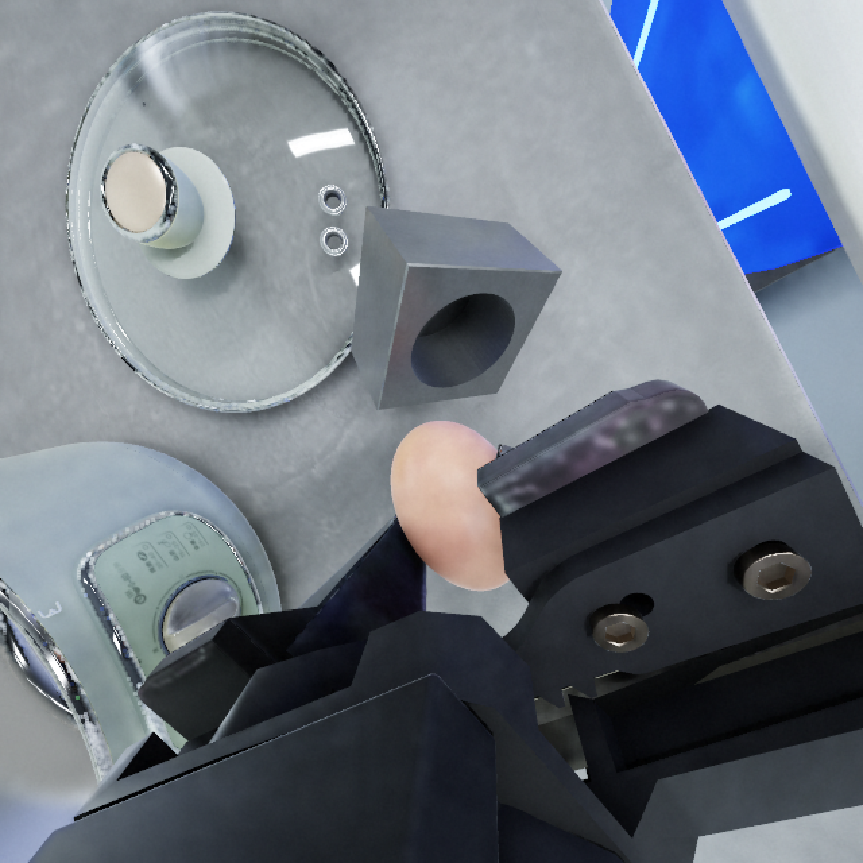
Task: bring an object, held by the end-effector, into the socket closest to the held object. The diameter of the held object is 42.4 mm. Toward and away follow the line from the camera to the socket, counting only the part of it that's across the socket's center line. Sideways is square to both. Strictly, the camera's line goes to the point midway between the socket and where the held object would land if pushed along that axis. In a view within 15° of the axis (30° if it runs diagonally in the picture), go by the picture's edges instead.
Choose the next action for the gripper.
Swing the object's tail end 11.1° toward the viewer, pivoting on its leading end. Move the object 30.1 mm to the right and 5.6 mm toward the viewer. Then slide it straight in.
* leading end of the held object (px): (420, 428)
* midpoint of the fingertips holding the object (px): (459, 488)
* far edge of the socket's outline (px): (477, 376)
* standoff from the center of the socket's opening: 18.5 mm
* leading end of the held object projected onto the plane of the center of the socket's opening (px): (403, 393)
